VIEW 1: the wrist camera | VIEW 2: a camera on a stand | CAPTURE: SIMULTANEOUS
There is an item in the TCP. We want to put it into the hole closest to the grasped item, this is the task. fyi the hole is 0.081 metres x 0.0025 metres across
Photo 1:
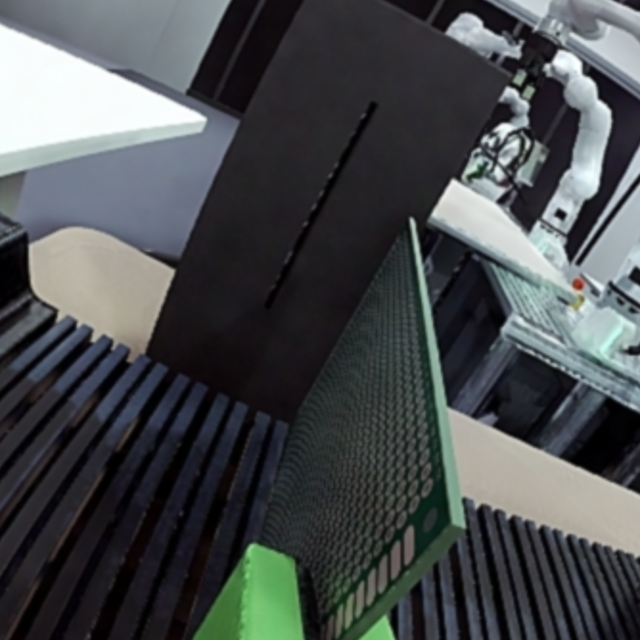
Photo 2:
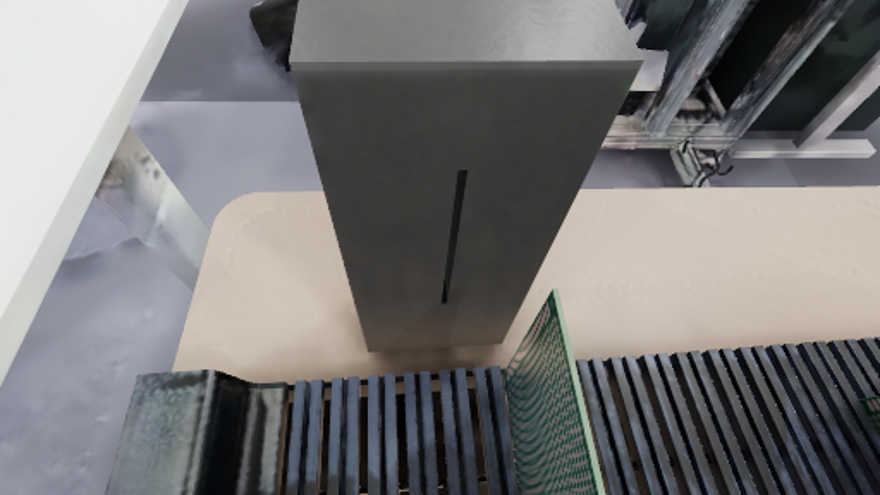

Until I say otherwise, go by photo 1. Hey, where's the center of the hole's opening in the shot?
(316, 210)
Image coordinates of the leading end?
(347, 328)
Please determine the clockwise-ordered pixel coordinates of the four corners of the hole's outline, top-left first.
(371, 100), (377, 104), (269, 309), (263, 306)
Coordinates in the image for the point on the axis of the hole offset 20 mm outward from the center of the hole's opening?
(308, 224)
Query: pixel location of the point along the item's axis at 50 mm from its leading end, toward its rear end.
(331, 417)
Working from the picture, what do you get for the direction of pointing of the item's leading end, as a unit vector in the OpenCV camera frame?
[0.02, -0.37, 0.93]
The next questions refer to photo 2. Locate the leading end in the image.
(524, 339)
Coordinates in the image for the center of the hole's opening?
(451, 252)
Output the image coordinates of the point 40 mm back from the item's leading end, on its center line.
(546, 464)
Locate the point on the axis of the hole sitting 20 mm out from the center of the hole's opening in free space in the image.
(457, 307)
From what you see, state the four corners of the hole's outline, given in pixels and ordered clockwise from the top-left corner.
(458, 170), (467, 170), (447, 303), (441, 303)
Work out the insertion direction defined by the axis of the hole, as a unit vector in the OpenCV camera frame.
[-0.08, -0.85, 0.53]
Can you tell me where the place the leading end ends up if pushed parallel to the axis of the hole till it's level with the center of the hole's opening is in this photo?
(513, 280)
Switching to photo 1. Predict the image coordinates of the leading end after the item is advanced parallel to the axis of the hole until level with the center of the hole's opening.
(352, 300)
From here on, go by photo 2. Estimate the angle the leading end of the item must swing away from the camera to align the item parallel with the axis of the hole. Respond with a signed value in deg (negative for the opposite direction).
-1
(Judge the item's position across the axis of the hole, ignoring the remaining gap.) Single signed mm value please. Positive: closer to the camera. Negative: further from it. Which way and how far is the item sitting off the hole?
-28
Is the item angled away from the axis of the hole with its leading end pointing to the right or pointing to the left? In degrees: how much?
Right, 1 deg
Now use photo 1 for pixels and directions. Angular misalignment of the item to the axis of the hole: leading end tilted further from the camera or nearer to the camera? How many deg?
Further, 1 deg
